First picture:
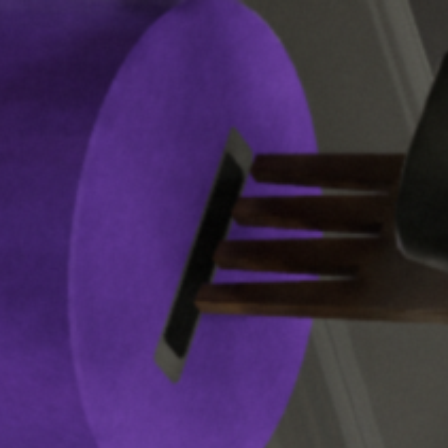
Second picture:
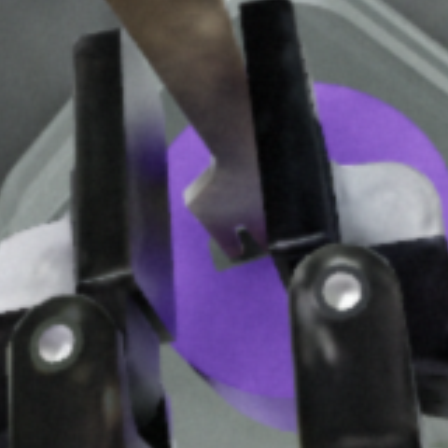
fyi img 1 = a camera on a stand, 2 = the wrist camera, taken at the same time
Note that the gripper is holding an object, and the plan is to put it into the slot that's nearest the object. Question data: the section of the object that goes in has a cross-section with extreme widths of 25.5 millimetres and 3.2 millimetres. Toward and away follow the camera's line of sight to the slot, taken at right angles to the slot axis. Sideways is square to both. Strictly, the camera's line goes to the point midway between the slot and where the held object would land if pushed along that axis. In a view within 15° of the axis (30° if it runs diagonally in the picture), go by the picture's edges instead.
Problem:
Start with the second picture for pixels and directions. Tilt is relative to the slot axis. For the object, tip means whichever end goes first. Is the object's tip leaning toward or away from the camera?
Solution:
It's leaning away from the camera.
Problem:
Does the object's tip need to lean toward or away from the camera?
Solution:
It needs to lean toward the camera.
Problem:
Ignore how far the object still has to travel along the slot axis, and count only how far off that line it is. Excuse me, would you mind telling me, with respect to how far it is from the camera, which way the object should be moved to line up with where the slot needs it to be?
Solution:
Farther from the camera
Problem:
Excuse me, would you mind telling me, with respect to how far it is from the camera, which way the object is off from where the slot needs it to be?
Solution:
Too near the camera
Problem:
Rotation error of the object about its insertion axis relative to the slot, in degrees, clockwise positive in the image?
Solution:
+7.4
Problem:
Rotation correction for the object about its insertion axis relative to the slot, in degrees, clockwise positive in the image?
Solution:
-7.4
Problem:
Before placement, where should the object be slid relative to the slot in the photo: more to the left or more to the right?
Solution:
It should be slid more to the right.
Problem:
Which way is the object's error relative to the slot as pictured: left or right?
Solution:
Left
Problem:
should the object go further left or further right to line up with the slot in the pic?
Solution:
further right
